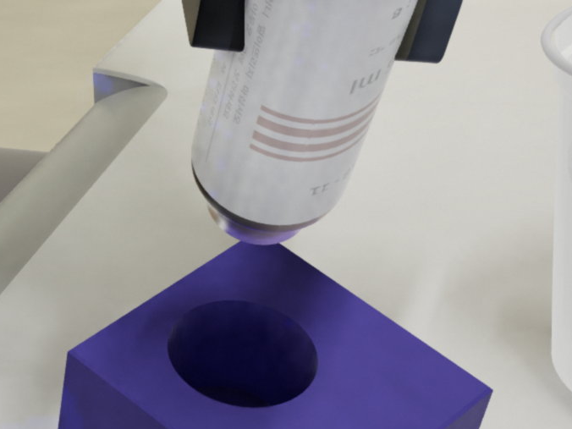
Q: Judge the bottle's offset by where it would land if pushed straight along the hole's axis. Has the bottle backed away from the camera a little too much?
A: Yes

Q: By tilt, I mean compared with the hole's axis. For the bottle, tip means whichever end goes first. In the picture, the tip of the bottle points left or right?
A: left

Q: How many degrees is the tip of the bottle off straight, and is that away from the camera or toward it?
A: 14°, away from the camera

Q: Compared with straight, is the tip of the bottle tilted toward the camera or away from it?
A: The tip is tilted 14° away from the camera.

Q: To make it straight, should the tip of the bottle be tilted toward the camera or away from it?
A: The tip should be tilted 14° toward the camera.

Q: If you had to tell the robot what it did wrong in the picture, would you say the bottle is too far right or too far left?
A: I'd say it's too far left.
